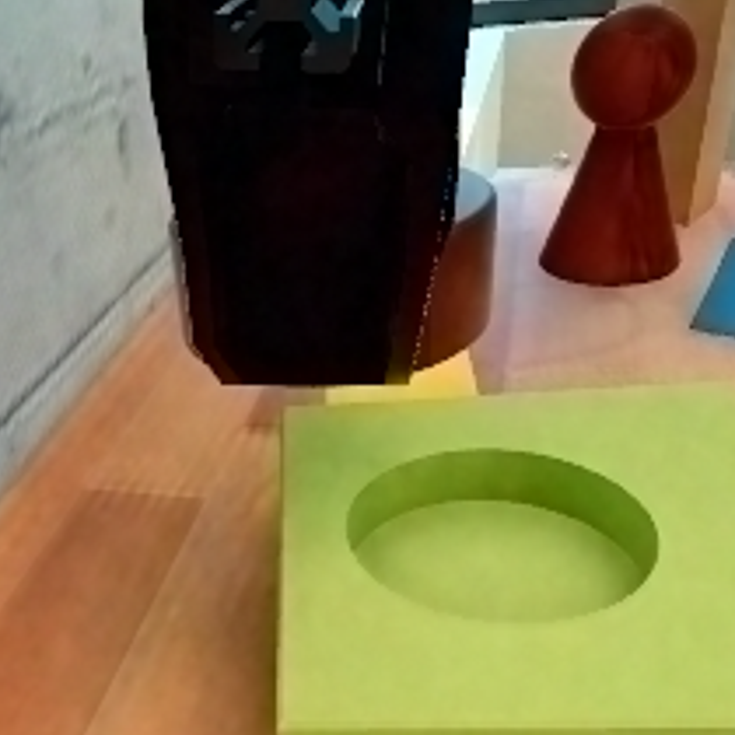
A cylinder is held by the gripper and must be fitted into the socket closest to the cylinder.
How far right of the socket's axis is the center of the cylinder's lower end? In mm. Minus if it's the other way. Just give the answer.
-22

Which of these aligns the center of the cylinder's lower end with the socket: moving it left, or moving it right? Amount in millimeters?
right, 22 mm

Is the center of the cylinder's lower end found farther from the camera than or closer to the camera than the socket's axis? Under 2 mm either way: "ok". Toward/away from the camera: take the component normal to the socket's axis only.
farther
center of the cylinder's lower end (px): [332, 320]
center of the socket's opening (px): [495, 525]
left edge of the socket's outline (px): [345, 521]
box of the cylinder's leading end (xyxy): [183, 265, 490, 391]
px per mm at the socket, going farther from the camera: 4.1
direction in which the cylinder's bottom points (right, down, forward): [0.14, 0.83, 0.54]

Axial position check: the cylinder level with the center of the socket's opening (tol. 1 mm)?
no
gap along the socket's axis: 30 mm
